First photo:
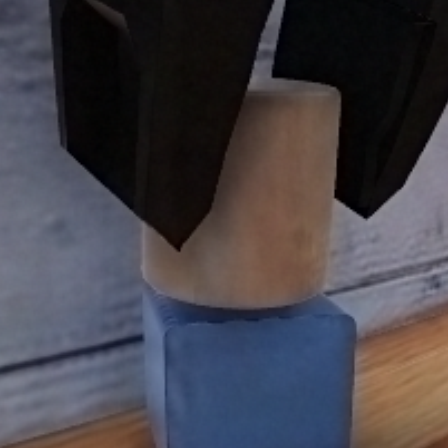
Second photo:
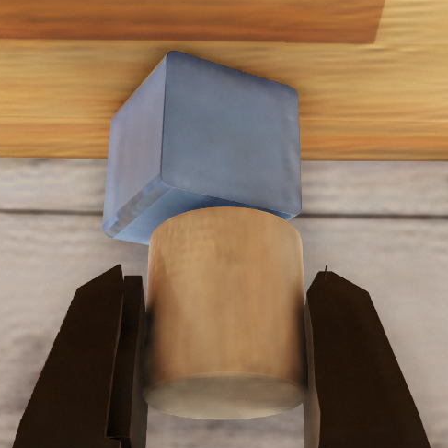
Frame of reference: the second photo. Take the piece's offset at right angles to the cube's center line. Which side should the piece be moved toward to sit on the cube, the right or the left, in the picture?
left
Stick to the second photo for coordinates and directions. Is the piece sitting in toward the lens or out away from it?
in
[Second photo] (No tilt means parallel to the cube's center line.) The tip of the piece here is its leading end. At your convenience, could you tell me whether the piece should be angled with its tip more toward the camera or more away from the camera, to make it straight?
Toward
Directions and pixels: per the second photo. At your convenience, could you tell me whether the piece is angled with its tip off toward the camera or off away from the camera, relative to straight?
Away
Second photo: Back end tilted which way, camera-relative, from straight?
Toward the camera.
